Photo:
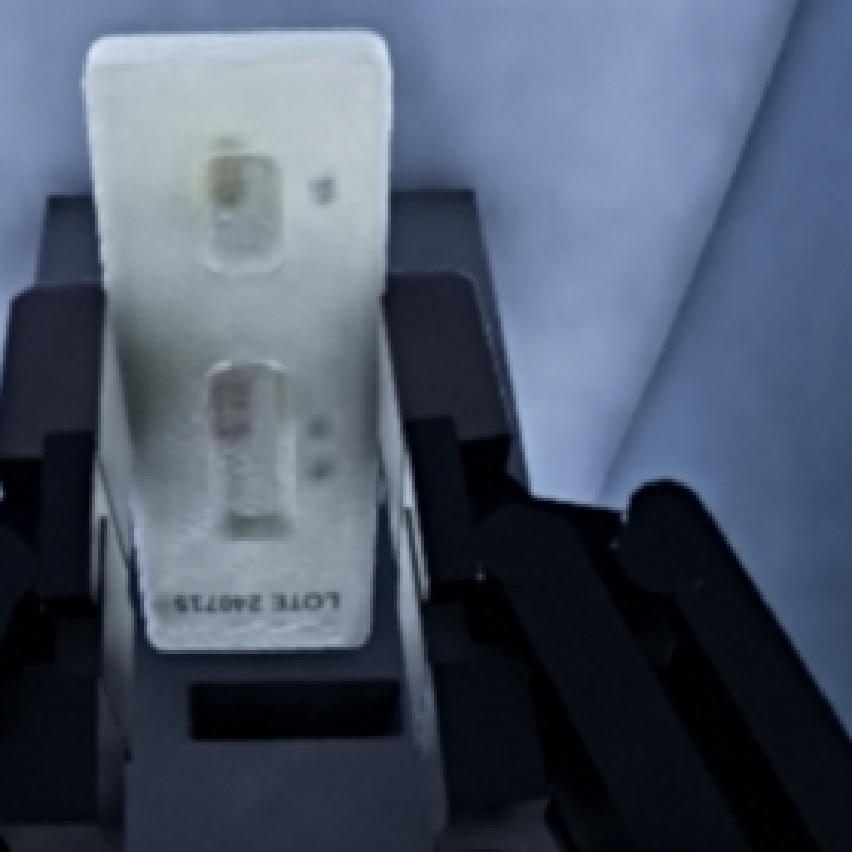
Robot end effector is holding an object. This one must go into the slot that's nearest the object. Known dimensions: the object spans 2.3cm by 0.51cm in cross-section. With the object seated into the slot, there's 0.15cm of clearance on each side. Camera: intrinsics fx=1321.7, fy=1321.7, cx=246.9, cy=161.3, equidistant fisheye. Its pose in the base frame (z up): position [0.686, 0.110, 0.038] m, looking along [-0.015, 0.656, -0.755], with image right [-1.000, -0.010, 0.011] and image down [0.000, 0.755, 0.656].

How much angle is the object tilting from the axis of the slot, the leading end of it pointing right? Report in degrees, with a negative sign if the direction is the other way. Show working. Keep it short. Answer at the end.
Leading end at [259, 633]
50 mm back along its center line: [243, 245]
If it were straight, that would be at [256, 320]
The difference has a component of 15.5 px left
At about 12.58 px/mm, that's 15.5 / 12.58 = 1.2 mm
Its tail end leans asin(1.2 / 50) = 1° that way, so its leading end points right
Final answer: 1
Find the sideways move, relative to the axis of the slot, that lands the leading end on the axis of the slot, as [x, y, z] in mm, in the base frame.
[-4.3, -0.1, -1.3]
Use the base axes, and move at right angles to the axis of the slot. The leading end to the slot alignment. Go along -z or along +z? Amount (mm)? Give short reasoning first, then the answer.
Move right ≈ 4.2 mm, along [-1.00, -0.02, 0.04]
Move to the far side ≈ 1.4 mm, along [-0.04, 0.00, -1.00]
z: 4.2 × 0.04 + 1.4 × -1.0 = -1.2 mm
Final answer: 1.2 mm -z
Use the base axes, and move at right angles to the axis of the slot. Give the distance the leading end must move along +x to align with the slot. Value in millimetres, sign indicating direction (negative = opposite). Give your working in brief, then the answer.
Move right ≈ 4.2 mm, along [-1.00, -0.02, 0.04]
Move to the far side ≈ 1.4 mm, along [-0.04, 0.00, -1.00]
x: 4.2 × -1.0 + 1.4 × -0.04 = -4.3 mm
Final answer: -4.3
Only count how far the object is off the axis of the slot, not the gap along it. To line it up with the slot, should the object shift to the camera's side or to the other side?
the other side
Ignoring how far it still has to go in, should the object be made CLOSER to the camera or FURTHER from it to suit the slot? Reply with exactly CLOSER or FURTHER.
FURTHER
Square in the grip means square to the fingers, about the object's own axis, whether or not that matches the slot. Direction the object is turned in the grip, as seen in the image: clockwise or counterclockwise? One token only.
clockwise
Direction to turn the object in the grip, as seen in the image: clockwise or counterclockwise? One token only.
counterclockwise
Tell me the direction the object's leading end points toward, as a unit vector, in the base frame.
[-0.04, 0.98, 0.18]
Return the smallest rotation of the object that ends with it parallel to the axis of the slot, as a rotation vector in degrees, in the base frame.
[-10, 0, -1]
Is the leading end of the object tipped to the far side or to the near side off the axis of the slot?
Near side
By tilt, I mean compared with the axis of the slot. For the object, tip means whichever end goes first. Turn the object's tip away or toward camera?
away
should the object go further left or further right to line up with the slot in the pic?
further right
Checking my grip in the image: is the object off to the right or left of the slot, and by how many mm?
Left, 4.2 mm
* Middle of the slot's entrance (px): [295, 710]
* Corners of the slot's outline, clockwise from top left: [187, 682], [400, 678], [404, 736], [186, 741]
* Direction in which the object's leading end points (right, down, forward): [0.03, 0.86, 0.51]
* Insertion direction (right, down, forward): [0.01, 0.75, 0.66]
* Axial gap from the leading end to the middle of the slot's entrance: 22.4 mm
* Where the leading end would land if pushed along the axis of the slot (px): [259, 720]
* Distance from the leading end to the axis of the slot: 4.4 mm
